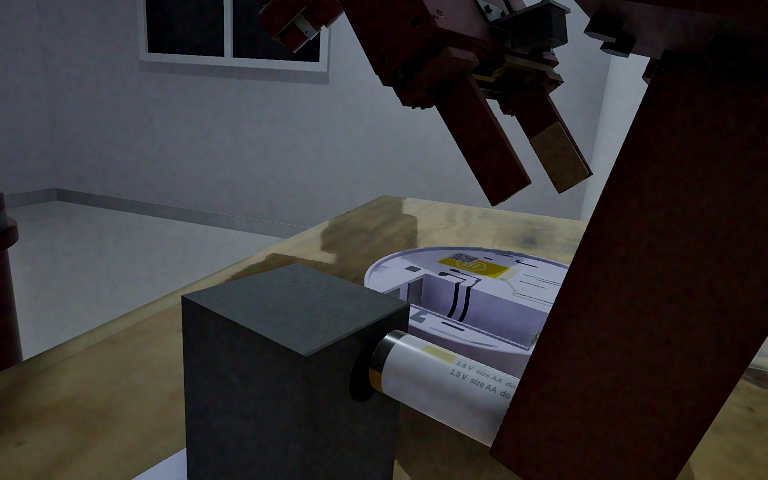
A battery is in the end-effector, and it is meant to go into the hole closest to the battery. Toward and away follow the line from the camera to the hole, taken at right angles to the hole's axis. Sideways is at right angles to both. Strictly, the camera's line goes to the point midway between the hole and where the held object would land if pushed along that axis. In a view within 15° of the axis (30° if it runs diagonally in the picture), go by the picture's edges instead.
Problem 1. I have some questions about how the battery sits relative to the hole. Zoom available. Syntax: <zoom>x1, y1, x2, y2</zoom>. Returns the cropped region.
<zoom>300, 220, 540, 460</zoom>
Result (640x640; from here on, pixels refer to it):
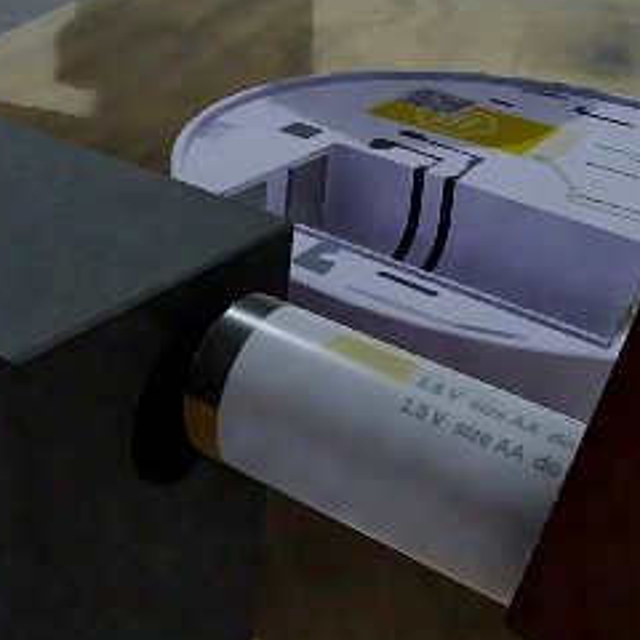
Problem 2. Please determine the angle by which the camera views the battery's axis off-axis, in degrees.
63°
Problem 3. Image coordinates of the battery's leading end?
(229, 369)
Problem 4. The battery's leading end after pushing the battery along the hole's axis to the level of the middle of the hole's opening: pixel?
(201, 357)
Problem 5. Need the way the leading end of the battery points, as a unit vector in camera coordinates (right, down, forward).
[-0.81, -0.24, 0.53]
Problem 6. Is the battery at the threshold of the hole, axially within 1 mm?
no
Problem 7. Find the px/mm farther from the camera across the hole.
5.7
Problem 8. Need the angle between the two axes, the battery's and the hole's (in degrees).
1°
